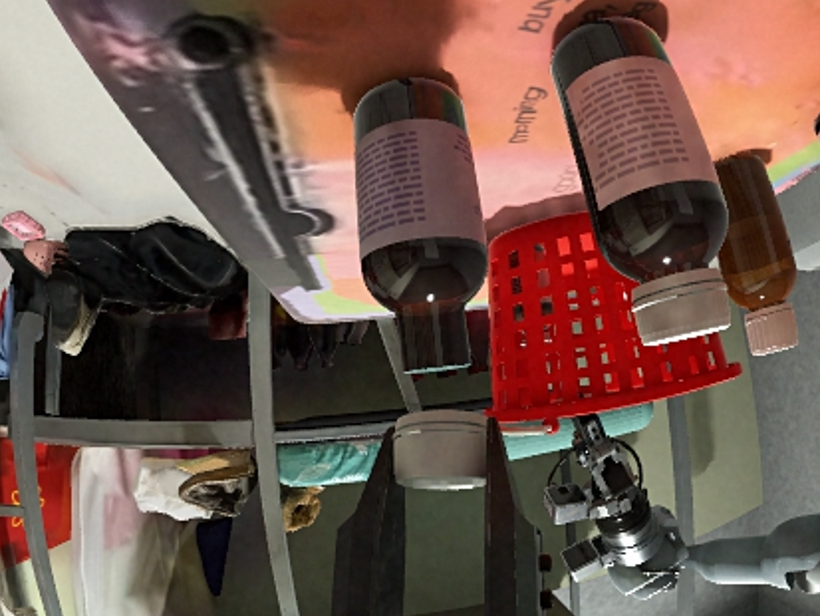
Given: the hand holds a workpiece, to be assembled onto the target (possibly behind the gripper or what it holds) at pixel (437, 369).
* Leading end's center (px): (443, 422)
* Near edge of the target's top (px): (437, 367)
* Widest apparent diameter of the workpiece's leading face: 95 px
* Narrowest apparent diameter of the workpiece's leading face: 25 px
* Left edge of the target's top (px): (402, 373)
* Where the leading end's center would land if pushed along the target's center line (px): (437, 368)

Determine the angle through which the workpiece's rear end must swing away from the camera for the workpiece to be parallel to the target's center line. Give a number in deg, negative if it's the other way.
19.5
